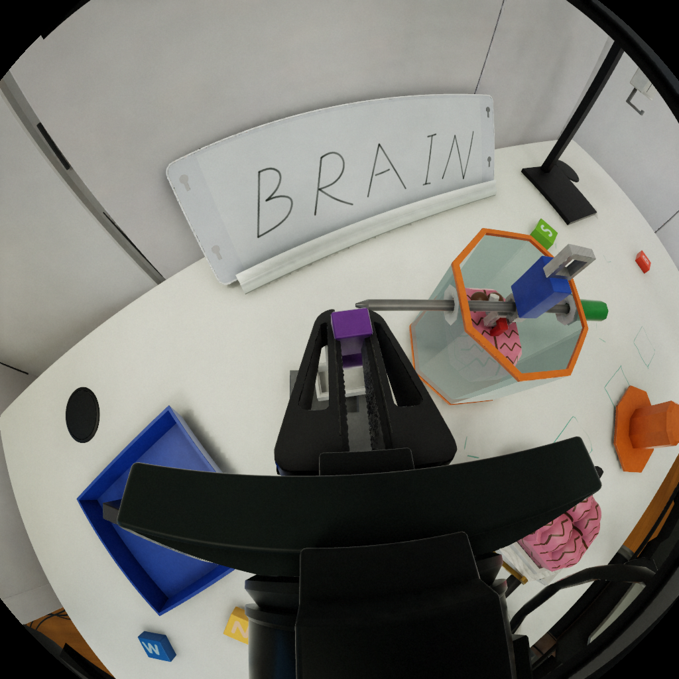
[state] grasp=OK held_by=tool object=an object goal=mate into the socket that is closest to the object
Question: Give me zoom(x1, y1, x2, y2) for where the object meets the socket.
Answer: zoom(280, 270, 430, 420)
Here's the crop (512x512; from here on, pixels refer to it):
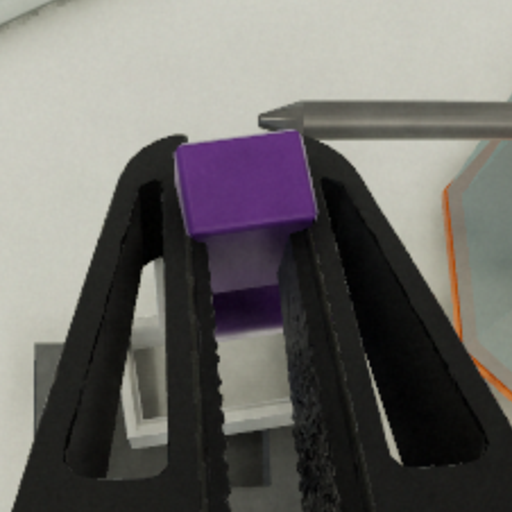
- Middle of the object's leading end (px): [215, 380]
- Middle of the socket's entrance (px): [172, 427]
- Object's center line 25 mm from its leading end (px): [219, 353]
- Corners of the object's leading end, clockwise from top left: [116, 340], [295, 313], [315, 420], [131, 449]
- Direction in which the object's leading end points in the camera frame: [-0.02, 0.34, 0.94]
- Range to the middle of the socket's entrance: 21.3 cm
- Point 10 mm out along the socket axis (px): [172, 421]
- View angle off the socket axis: 8 degrees
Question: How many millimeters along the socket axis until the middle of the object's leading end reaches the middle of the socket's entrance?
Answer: Hard to tell when looking along the axis: probably 0 to 14 mm. A look from the side would help.
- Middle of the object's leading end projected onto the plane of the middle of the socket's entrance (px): [214, 386]
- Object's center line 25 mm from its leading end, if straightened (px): [220, 356]
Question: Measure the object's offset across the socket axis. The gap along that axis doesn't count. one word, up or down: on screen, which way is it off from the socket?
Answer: up
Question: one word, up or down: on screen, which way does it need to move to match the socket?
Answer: down
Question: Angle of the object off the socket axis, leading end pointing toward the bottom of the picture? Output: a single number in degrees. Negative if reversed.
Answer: 1
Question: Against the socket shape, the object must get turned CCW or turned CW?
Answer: CW
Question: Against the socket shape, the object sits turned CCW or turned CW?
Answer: CCW
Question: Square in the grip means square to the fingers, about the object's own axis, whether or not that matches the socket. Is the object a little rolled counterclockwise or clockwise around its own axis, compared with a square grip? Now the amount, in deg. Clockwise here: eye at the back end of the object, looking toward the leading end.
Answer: 7 degrees counterclockwise
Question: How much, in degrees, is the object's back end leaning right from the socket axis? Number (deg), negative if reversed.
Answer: 0
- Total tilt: 1 degree
